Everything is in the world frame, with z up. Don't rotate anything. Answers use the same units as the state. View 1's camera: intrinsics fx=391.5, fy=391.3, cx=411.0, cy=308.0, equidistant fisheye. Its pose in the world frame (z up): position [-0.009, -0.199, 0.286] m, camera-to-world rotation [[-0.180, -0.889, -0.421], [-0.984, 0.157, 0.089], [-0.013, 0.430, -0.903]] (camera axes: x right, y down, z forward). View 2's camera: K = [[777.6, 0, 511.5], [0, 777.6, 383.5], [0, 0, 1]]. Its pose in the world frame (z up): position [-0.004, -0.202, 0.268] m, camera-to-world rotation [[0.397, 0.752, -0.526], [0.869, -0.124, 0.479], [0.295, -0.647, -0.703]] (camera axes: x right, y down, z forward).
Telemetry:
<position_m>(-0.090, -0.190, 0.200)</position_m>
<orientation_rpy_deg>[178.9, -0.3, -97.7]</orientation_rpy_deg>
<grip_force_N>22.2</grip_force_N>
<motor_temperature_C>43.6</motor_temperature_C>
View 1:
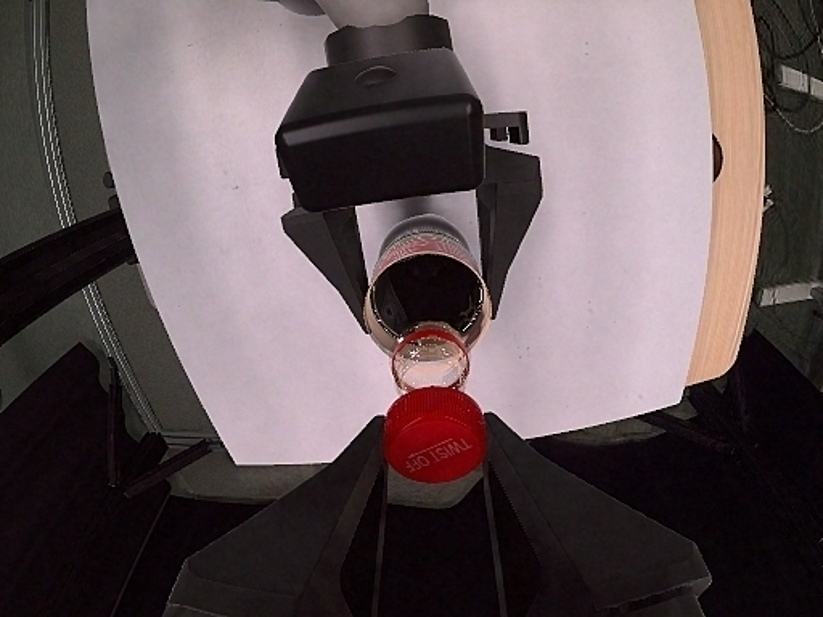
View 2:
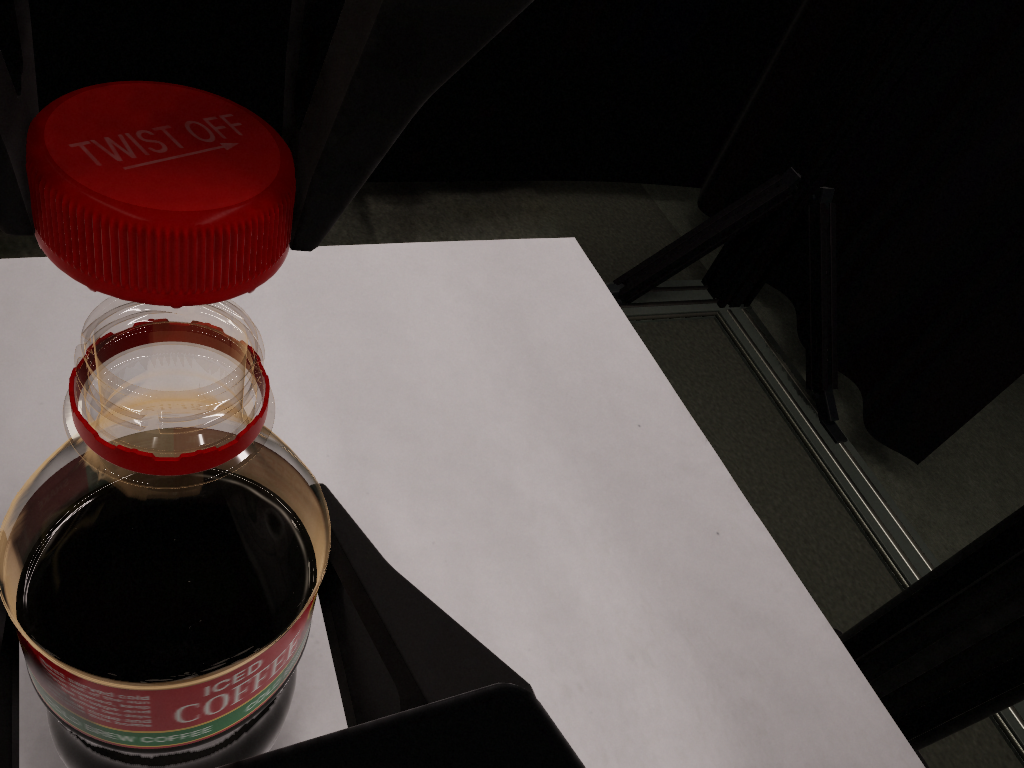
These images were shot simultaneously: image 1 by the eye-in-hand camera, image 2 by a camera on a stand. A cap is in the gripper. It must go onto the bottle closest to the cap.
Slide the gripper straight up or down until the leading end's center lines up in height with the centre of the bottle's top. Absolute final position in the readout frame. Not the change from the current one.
(-0.090, -0.190, 0.175)
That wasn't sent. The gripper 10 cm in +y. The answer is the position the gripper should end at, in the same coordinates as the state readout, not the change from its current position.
(-0.090, -0.090, 0.200)
